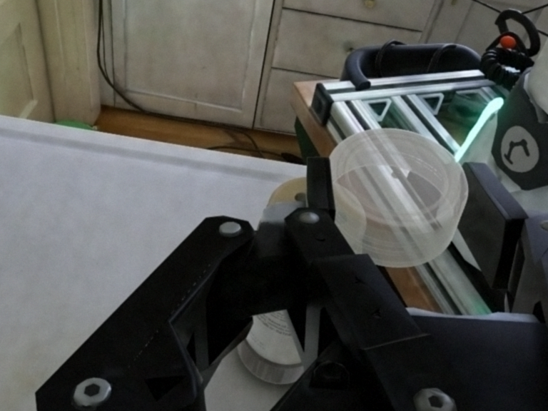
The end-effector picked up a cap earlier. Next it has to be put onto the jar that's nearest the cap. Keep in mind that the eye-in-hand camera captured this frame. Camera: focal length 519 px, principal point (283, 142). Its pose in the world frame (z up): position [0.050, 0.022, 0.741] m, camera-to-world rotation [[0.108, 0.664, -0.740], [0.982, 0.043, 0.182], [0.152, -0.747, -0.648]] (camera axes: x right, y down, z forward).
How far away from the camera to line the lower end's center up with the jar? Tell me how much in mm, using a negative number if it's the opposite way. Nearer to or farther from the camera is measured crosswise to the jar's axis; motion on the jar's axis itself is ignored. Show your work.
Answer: Lower end at (387, 210), jar at (317, 211)
Gap along the axis ≈ 26.4 mm
Pushed straight on, it lands at (367, 258)
Its miss has a component of 26.5 px nearer to the camera
Scale that way ≈ 1.99 px/mm
Offset = 26.5 / 1.99 = 13.3 mm
Answer: 13.3
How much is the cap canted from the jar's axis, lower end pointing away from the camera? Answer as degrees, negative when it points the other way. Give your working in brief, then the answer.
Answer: If it were straight, the cap would be seen about 46° from end-on
It's seen about 41° from end-on
Its tail end leans 46 - 41 = 5° nearer to the camera, so its lower end points further from the camera
Answer: 5
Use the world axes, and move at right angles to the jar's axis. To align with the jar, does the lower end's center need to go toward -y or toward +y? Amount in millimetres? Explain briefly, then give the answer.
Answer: Move to the right ≈ -23.2 mm, along [0.44, 0.90, 0.00]
Move further from the camera ≈ 13.3 mm, along [-0.90, 0.44, 0.00]
y: -23.2 × 0.9 + 13.3 × 0.44 = -15.0 mm
Answer: 15.0 mm -y
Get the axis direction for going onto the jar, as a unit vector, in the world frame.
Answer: [0.00, 0.00, -1.00]
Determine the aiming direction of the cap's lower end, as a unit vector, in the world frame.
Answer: [-0.03, 0.14, -0.99]
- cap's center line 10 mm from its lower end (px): (392, 190)
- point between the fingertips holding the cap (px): (390, 182)
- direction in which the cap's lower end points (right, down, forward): [-0.01, 0.72, 0.69]
